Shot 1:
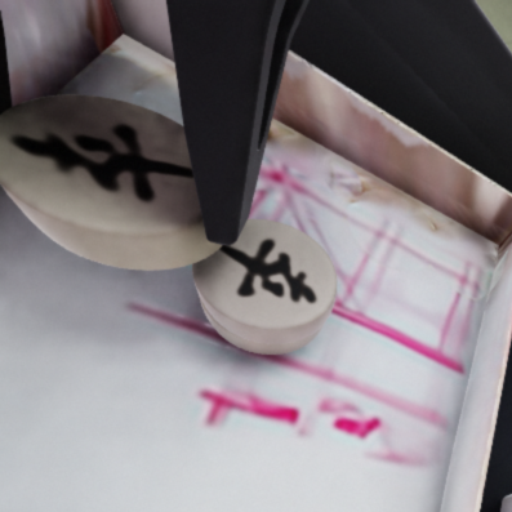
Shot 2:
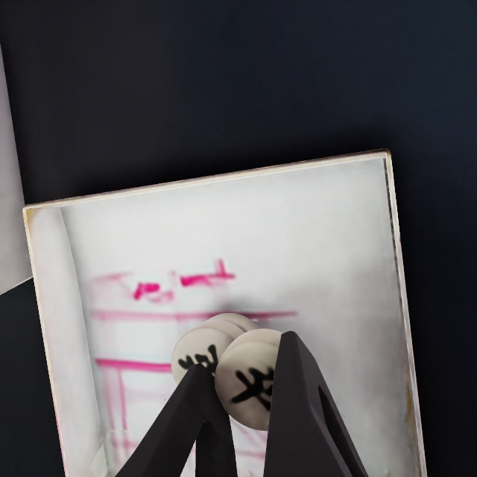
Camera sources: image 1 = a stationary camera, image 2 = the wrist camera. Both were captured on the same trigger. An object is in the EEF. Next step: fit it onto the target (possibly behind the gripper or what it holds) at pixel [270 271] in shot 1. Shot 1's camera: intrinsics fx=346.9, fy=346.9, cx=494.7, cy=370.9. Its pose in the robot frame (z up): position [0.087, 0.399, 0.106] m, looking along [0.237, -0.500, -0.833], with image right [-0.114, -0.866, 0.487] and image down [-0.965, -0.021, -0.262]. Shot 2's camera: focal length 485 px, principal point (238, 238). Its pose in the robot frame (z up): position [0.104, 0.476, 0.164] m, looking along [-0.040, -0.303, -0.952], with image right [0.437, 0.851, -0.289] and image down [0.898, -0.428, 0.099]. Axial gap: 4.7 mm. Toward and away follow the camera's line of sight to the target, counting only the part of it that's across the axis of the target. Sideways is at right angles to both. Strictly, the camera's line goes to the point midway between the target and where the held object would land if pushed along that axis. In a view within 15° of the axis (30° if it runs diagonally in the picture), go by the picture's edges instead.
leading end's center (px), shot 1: (142, 209)
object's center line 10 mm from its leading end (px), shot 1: (120, 163)
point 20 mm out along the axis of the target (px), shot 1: (264, 211)
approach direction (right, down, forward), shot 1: [-0.49, 0.26, 0.83]
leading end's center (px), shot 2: (267, 370)
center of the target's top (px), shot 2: (208, 368)
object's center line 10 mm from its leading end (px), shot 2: (260, 386)
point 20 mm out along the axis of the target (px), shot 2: (182, 394)
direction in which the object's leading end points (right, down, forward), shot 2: [0.26, -0.17, 0.95]
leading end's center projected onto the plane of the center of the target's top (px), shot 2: (271, 365)
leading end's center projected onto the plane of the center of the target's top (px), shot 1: (151, 225)

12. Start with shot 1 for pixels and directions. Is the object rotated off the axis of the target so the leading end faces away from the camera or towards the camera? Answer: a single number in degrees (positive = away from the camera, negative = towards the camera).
-4

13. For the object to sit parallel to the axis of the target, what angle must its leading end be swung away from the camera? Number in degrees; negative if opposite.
4

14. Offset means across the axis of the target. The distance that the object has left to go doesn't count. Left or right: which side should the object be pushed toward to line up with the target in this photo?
right

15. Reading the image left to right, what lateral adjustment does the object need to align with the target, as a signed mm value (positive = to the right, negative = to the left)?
+16.7 mm

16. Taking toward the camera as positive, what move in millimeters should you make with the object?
11.8 mm

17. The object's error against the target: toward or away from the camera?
Away

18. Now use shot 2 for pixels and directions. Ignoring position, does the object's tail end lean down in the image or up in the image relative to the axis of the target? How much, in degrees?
down, 4°
